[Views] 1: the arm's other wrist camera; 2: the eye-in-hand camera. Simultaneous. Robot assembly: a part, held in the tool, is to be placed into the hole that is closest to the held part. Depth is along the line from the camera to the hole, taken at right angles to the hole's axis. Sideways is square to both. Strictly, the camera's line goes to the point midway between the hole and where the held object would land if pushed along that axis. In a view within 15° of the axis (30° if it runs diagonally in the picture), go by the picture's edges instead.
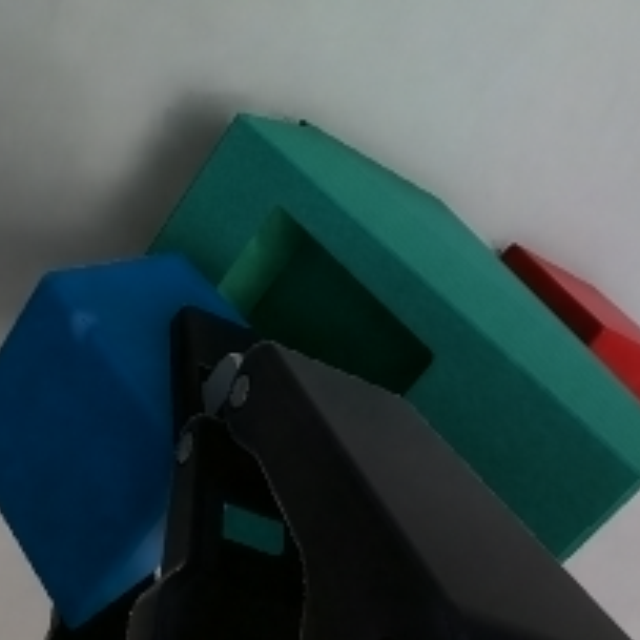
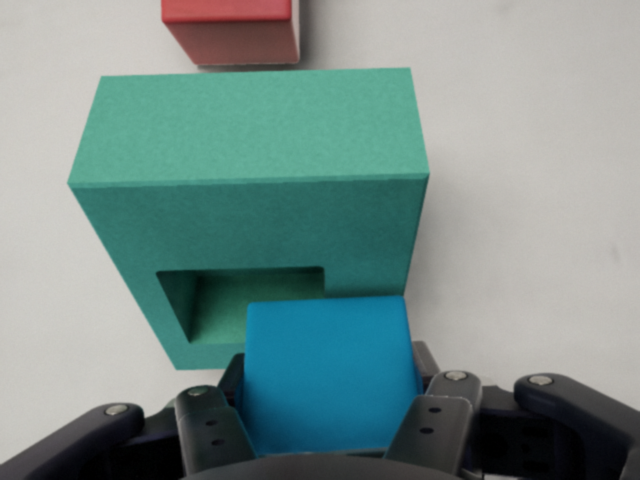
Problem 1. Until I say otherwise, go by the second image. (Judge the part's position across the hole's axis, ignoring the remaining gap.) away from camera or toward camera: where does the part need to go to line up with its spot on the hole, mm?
toward camera, 11.2 mm
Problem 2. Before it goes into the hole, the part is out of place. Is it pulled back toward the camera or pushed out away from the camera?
Pushed out
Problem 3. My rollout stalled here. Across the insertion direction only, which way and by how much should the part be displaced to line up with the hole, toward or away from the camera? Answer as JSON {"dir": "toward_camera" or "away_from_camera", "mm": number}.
{"dir": "toward_camera", "mm": 11.2}
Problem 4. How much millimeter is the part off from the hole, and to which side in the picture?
26.6 mm to the right
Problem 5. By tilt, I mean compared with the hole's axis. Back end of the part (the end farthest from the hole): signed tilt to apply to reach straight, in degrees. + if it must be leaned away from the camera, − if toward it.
4°
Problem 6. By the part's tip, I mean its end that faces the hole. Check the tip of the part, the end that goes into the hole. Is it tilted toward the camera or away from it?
Away from it
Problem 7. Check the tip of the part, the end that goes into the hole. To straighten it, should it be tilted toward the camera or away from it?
Toward the camera
